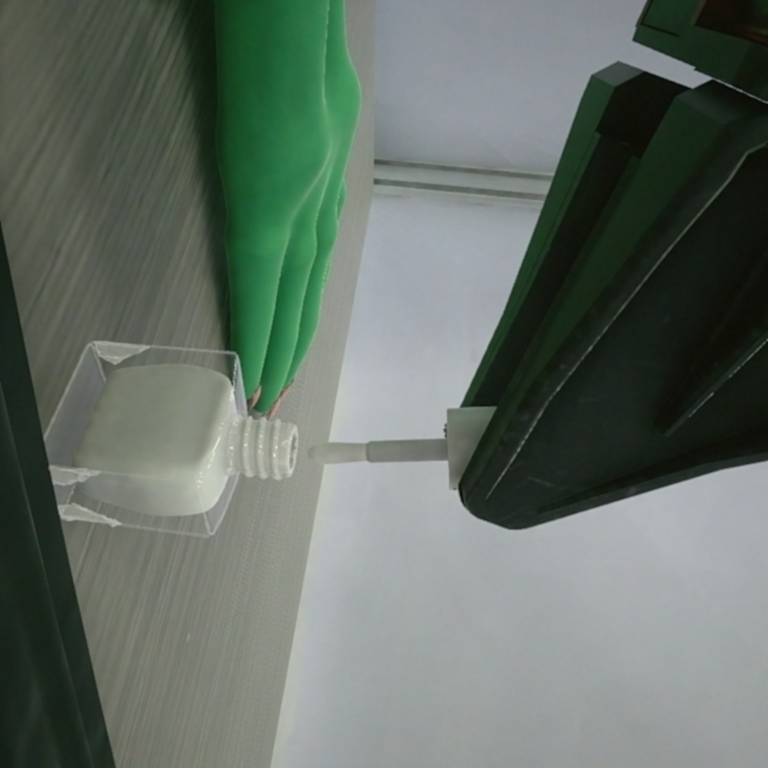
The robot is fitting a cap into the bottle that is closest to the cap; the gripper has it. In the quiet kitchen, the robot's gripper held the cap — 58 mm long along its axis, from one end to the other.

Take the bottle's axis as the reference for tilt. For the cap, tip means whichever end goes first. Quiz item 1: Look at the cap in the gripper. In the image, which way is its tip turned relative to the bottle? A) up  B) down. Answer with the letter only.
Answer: B
